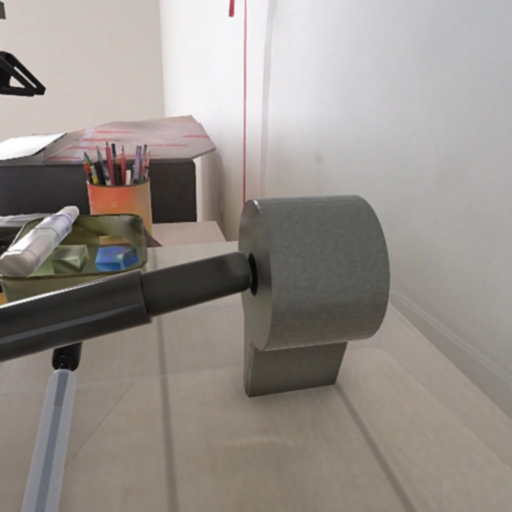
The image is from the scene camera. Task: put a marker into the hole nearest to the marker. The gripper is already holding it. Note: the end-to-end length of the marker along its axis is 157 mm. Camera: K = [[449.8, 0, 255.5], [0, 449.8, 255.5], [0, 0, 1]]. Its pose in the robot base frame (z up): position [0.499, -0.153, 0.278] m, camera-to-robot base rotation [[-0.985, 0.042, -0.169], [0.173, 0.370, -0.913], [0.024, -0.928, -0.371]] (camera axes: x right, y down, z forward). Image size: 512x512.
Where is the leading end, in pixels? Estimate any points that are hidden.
x=249, y=268
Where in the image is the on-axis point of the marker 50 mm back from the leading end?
x=85, y=311
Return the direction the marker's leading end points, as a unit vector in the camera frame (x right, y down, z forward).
[0.96, -0.25, 0.16]
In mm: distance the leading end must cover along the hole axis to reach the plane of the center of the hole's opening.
1.5 mm
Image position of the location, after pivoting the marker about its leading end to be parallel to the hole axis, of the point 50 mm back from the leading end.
x=78, y=280
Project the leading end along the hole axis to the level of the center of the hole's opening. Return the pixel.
x=254, y=268
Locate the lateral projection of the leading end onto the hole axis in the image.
x=247, y=274
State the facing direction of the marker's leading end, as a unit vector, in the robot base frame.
[-0.98, -0.07, 0.19]
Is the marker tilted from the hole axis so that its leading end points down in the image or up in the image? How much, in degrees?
up, 10 degrees
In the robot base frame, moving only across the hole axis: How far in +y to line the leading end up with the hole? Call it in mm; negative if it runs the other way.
-1.9
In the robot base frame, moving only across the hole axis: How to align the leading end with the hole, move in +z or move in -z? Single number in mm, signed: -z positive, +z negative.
3.0
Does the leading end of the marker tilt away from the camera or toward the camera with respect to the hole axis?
toward
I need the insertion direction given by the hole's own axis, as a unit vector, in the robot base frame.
[-1.00, -0.06, 0.00]
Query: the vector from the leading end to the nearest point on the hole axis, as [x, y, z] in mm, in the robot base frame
[0.1, -1.9, -3.0]
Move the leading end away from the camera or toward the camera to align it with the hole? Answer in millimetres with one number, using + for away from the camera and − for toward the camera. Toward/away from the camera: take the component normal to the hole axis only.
3.0
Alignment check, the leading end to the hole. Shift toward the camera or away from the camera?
away
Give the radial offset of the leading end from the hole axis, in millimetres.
3.6 mm
